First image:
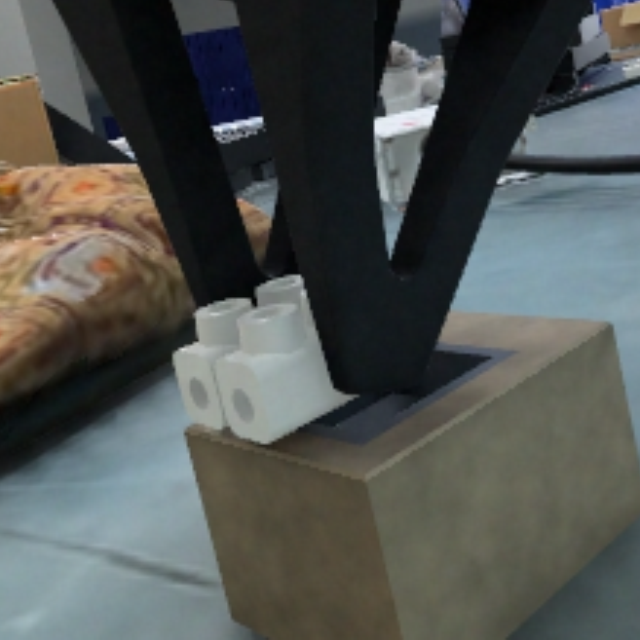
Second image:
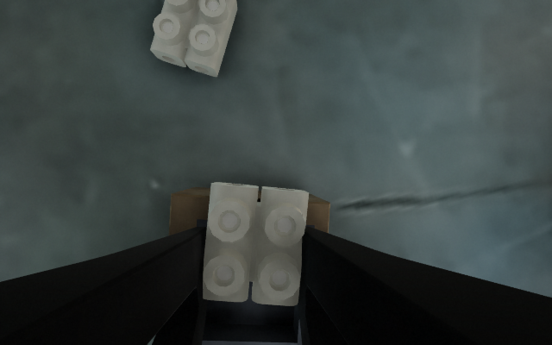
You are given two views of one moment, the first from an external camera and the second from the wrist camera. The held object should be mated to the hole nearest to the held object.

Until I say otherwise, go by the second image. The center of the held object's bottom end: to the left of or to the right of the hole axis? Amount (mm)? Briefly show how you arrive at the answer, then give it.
Leading end at (255, 235), hole at (252, 287)
Gap along the axis ≈ 3.6 mm
Pushed straight in, it lands at (255, 232)
Its miss has a component of 1.8 px right
Scale that way ≈ 4.01 px/mm
Offset = 1.8 / 4.01 = 0.4 mm
Answer: 0.4 mm right
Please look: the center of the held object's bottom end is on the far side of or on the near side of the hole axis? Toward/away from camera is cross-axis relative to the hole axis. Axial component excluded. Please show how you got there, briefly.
The second image: leading end at (255, 235), hole at (252, 287)
The first image: leading end at (298, 397), hole at (374, 383)
Let g be the gap along the axis, d the offset away from the second image's camera, and s the offset to the right in the second image
s ≈ 0.4 mm
In the second image it looks -11.7 mm out along the axis: 0.35 g + 0.94 d - 0.01 s = -11.7
In the first image it looks 0.5 mm out along the axis: 0.94 g + 0.22 d + 0.24 s = 0.5
Solving: g = 3.7 mm, d = -13.8 mm
Answer: near side
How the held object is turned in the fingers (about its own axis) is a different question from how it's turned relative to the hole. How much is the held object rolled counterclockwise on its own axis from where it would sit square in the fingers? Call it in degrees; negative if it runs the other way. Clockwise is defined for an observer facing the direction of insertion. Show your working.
Across its leading end, its midline runs from (212, 231) to (297, 238)
Square in the fingers, that would run from (212, 235) to (298, 235)
So it's rolled about 5° clockwise
Answer: -5
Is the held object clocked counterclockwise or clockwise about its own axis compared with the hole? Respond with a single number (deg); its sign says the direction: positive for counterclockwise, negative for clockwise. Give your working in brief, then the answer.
Across its leading end, its midline runs from (212, 231) to (297, 238)
Matched to the hole, that would run from (212, 233) to (298, 237)
So it's rolled about 2° clockwise
Answer: -2
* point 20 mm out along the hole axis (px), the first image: (344, 253)
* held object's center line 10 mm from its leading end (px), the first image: (282, 328)
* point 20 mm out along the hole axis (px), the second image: (251, 327)
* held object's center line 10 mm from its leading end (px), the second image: (254, 245)
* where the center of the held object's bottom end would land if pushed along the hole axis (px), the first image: (304, 421)
